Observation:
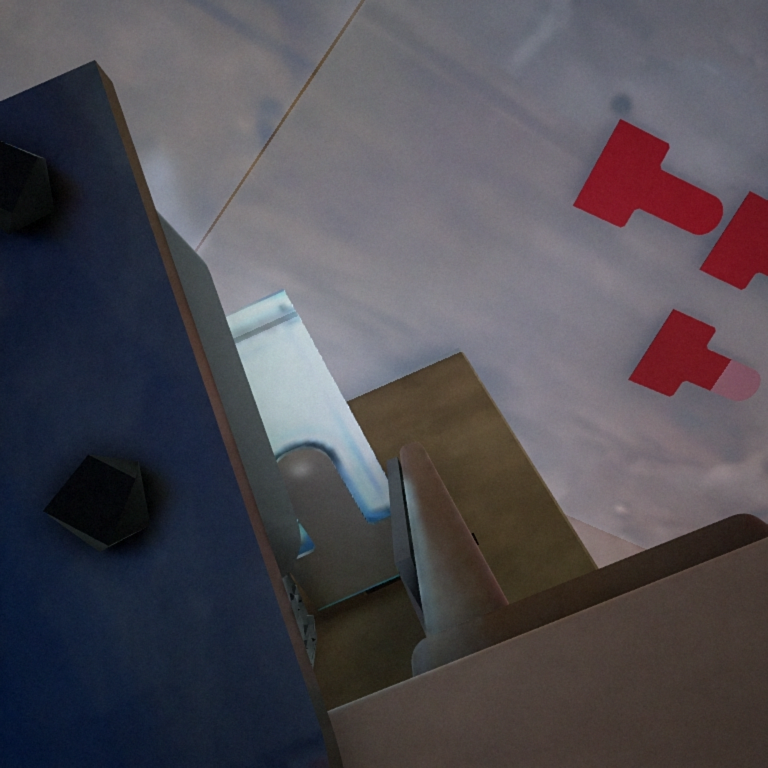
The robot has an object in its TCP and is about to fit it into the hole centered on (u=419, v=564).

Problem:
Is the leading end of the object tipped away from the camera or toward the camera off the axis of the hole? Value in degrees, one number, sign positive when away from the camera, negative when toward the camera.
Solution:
13
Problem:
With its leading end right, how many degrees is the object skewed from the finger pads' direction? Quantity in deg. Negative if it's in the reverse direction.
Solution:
1
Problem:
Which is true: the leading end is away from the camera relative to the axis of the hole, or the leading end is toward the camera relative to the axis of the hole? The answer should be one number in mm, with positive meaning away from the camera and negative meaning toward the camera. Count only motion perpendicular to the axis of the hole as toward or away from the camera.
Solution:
-2.4
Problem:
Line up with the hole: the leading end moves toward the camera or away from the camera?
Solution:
away
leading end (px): (374, 583)
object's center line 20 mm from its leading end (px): (333, 518)
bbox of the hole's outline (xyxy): [360, 532, 479, 596]
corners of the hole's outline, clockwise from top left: (360, 583), (473, 532), (479, 544), (363, 596)
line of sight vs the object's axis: 39°
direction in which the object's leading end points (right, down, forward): [0.33, 0.68, 0.65]
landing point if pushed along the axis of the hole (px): (380, 595)
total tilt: 13°
